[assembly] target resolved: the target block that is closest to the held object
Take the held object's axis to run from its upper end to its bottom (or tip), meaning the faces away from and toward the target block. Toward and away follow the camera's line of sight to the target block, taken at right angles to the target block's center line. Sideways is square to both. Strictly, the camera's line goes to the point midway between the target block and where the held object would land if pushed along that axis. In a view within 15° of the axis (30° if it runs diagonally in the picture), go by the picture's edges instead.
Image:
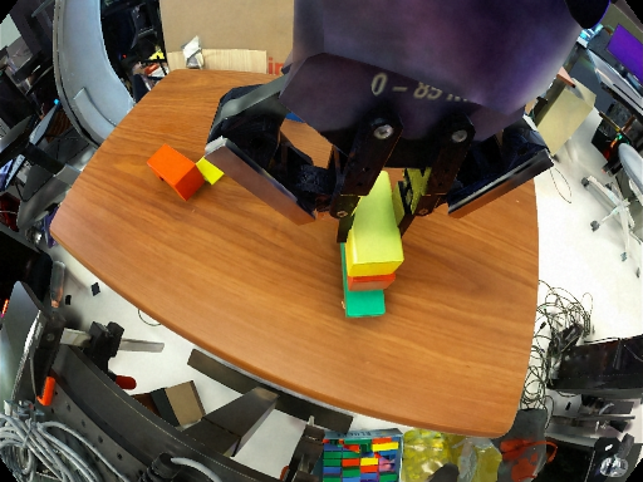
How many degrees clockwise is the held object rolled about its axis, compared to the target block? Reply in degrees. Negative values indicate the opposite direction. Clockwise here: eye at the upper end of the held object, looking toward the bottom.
0

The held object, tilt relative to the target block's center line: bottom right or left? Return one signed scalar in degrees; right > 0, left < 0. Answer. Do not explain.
0

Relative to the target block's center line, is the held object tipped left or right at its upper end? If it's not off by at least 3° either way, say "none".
none

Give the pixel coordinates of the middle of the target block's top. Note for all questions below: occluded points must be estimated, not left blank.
[369, 237]

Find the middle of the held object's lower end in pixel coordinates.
[365, 232]

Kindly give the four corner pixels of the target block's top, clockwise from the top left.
[345, 200], [384, 199], [396, 279], [352, 282]

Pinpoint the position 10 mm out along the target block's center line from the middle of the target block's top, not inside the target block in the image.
[372, 231]

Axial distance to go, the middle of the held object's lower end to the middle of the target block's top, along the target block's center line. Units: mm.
1.6 mm

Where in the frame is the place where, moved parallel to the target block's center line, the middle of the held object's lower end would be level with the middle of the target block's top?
[364, 233]

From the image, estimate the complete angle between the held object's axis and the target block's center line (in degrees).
1
